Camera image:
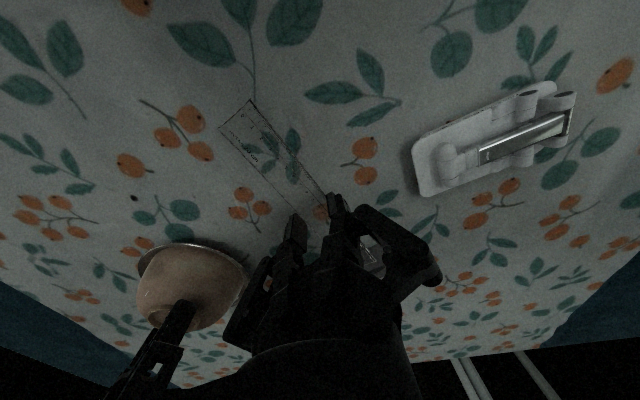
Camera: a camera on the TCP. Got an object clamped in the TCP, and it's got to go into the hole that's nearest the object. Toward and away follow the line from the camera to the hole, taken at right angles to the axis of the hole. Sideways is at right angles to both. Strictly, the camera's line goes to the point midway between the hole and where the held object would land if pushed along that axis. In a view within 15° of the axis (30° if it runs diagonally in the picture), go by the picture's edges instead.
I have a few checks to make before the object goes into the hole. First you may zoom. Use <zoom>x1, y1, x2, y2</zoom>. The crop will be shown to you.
<zoom>280, 180, 410, 310</zoom>
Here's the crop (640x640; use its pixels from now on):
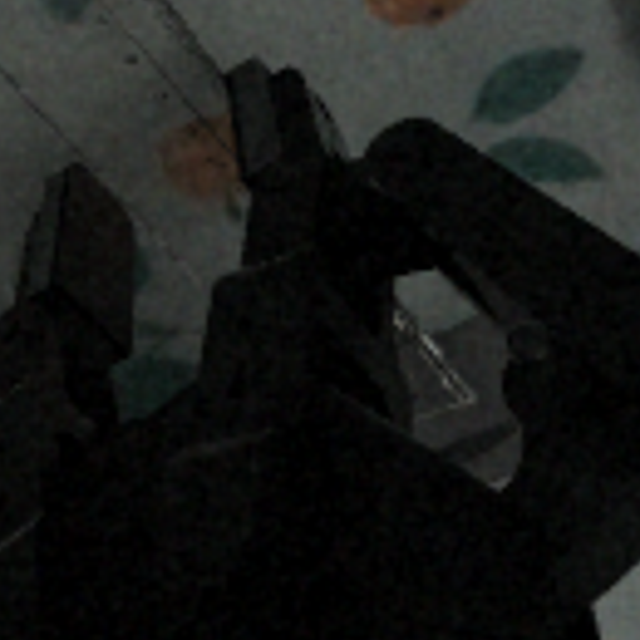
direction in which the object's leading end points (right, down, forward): [0.56, 0.68, 0.47]
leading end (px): (410, 422)
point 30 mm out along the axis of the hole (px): (385, 391)
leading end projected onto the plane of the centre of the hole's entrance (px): (413, 424)
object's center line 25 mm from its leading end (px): (364, 368)
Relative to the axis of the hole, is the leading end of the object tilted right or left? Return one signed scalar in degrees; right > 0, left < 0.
1
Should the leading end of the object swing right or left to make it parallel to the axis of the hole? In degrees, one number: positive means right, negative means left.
-1
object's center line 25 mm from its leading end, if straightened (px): (364, 366)
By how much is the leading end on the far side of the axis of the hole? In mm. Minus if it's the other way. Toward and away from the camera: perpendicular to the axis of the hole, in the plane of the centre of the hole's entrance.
13
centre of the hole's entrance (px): (442, 459)
